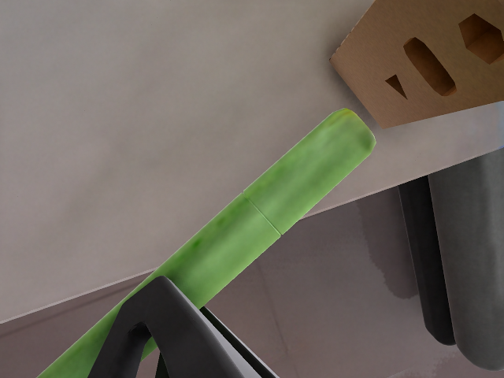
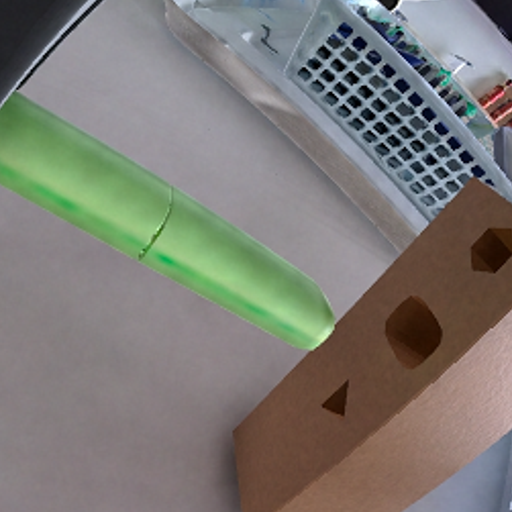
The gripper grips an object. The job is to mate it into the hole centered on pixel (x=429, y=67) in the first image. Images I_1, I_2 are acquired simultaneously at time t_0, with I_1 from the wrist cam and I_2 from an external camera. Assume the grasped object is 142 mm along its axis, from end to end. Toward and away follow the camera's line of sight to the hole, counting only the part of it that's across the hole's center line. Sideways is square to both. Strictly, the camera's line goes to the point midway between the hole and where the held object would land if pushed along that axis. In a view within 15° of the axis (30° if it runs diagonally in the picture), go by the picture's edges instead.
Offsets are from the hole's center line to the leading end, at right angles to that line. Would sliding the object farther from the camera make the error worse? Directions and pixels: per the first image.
Yes
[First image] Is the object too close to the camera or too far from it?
Too far
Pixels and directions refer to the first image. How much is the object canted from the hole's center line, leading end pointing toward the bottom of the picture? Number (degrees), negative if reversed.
-2.8
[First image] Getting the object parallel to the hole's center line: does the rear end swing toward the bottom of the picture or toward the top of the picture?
up
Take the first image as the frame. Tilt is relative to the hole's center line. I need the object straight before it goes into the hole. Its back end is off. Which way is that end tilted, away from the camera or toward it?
Toward the camera.
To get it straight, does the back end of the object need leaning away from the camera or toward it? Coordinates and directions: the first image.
Away from the camera
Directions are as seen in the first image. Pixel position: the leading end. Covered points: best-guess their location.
(360, 124)
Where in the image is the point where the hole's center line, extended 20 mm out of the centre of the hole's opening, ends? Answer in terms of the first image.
(368, 117)
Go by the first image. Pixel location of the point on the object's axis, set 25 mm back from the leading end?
(295, 183)
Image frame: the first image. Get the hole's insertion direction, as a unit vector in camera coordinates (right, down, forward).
[0.77, -0.63, -0.05]
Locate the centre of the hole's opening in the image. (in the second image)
(411, 330)
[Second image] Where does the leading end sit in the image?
(318, 321)
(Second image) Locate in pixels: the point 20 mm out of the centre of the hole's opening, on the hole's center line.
(347, 288)
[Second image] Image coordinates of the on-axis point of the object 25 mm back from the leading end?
(215, 257)
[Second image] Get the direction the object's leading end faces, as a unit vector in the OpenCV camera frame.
[0.74, 0.41, 0.54]
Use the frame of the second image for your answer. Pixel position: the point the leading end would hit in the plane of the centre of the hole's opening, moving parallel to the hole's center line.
(386, 360)
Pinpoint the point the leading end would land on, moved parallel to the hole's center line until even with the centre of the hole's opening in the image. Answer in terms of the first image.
(418, 77)
